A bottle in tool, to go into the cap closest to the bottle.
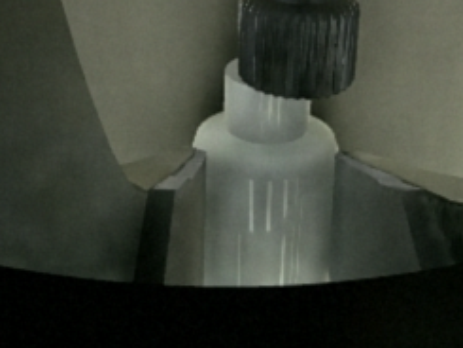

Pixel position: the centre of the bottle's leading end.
(268, 70)

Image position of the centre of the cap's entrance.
(296, 76)

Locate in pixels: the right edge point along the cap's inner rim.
(344, 78)

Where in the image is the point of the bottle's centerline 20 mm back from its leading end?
(263, 195)

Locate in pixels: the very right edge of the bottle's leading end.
(312, 73)

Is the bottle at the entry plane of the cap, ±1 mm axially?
Yes

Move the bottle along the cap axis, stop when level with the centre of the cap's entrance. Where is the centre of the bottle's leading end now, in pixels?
(268, 69)

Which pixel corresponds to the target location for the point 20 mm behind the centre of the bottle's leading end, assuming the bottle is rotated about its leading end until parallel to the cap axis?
(263, 193)

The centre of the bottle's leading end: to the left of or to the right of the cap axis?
Left

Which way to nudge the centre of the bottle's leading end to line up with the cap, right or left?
Right

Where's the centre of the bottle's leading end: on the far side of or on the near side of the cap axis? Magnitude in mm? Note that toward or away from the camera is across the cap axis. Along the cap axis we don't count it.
1.7 mm to the far side

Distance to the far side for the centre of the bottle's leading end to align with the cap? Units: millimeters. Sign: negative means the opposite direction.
-1.7
